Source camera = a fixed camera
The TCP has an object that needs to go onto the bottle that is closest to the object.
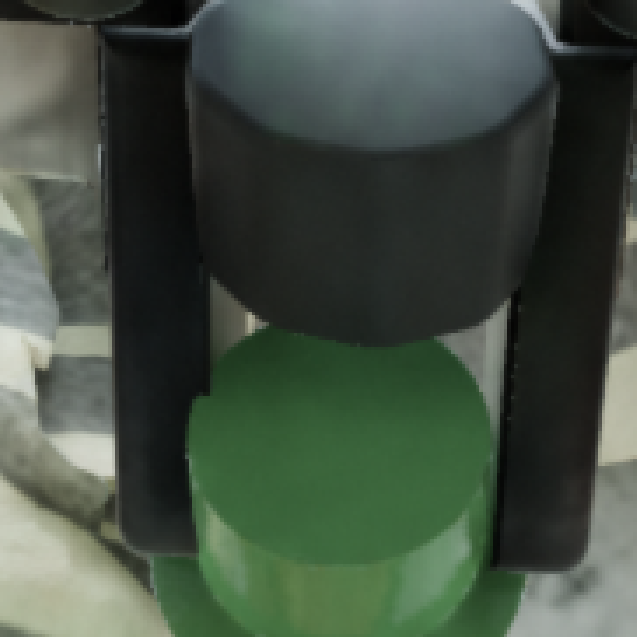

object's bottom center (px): x=366, y=234
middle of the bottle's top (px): x=339, y=428
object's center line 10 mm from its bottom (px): x=372, y=110
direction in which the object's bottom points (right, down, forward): [-0.04, 0.73, 0.68]
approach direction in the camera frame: [-0.02, 0.60, 0.80]
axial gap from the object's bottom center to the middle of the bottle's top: 6 mm
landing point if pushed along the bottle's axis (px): x=365, y=292
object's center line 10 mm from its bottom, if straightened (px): x=368, y=129
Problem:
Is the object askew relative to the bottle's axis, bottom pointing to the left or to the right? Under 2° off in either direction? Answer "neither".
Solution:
neither
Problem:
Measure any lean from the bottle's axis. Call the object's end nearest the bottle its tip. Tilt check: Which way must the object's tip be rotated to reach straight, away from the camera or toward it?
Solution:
The tip must be rotated 10° away from the camera.
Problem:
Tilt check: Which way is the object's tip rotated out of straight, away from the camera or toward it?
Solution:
The tip is rotated 10° toward the camera.
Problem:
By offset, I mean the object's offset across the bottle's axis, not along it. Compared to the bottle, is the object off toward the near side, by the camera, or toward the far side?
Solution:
Toward the far side, 11 mm.
